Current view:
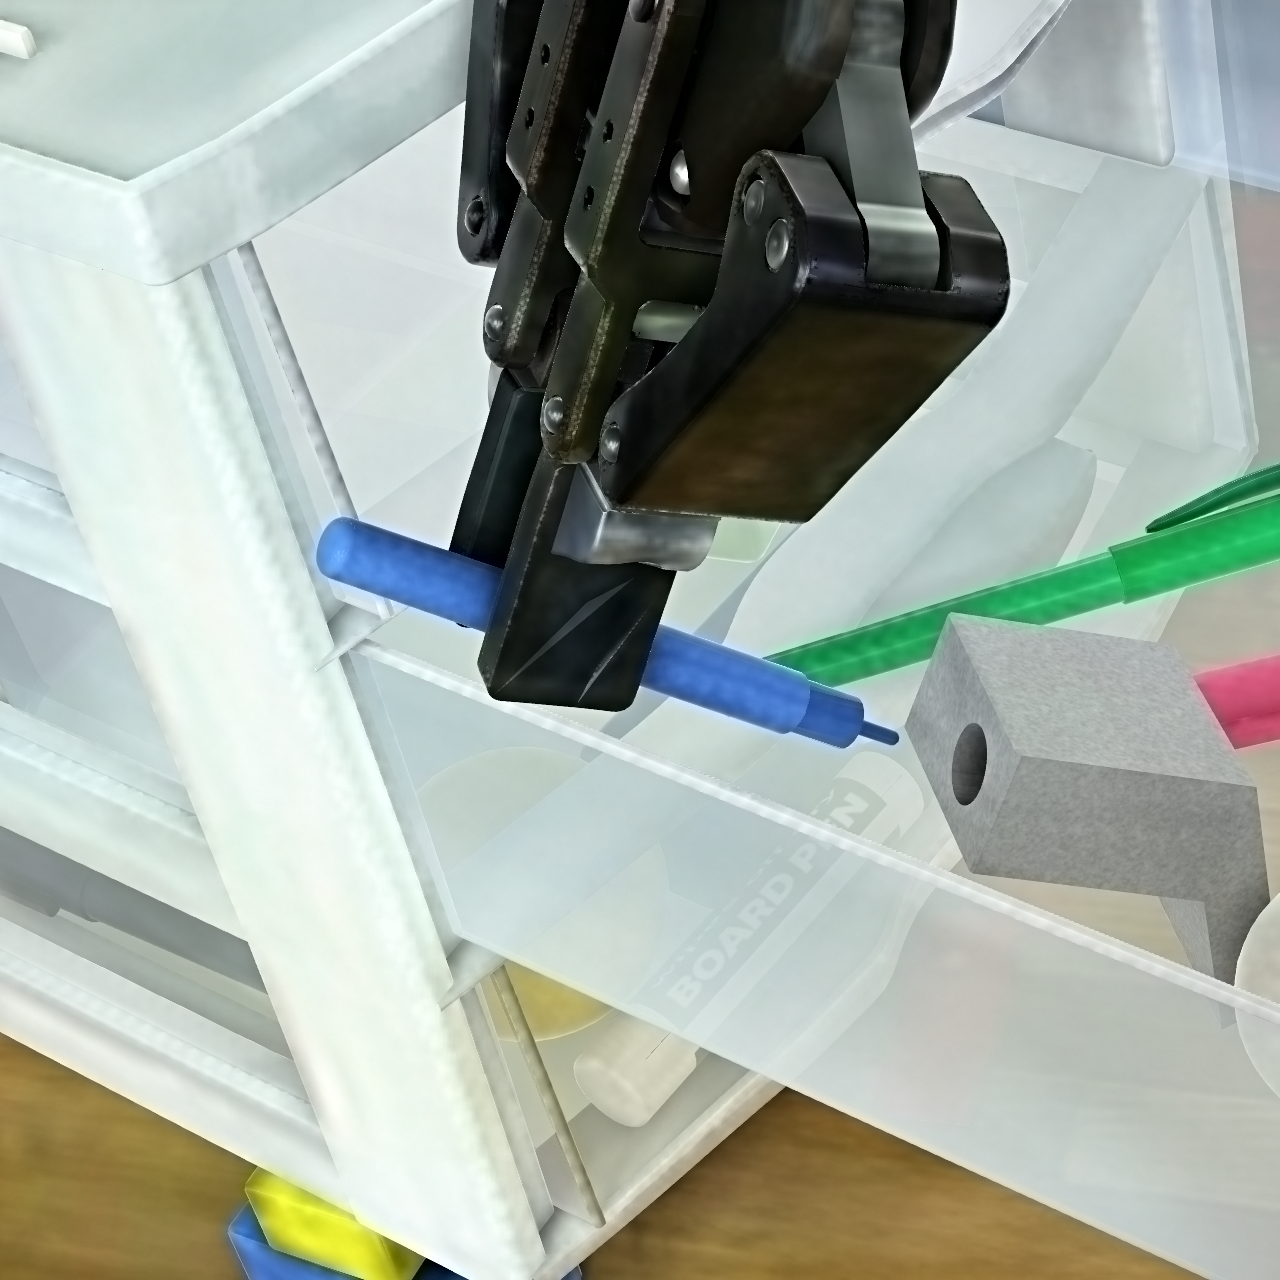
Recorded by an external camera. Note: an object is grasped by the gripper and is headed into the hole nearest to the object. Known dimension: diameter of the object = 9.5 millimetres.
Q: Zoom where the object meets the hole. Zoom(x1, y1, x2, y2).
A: zoom(690, 540, 1090, 940)
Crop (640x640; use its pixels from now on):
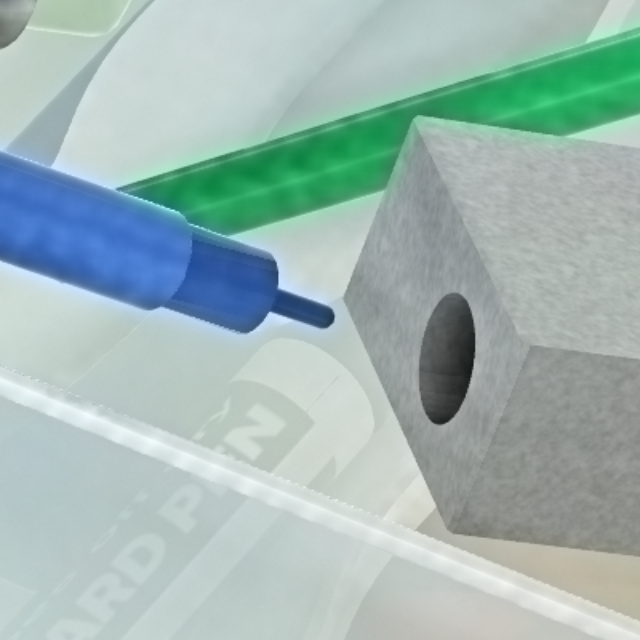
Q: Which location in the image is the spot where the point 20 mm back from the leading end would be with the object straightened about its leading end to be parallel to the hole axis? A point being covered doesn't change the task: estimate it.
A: (132, 293)
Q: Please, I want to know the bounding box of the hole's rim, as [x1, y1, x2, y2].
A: [418, 292, 475, 424]
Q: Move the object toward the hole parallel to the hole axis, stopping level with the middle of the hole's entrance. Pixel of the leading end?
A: (457, 336)
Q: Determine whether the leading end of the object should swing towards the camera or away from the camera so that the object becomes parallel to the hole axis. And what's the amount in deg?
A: 13° towards
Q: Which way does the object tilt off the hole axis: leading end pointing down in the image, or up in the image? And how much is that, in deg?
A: 9° down
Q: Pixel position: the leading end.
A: (332, 319)
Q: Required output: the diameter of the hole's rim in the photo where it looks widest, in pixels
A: 133
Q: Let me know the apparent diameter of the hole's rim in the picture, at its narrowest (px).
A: 54
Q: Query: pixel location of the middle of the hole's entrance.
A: (446, 358)
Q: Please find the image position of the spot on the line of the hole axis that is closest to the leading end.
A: (321, 341)
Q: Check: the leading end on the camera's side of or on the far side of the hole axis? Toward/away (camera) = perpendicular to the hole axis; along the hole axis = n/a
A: camera's side
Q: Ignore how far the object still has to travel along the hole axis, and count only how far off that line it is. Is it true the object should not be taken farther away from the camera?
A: No
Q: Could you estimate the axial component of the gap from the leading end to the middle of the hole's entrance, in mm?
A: 12.9
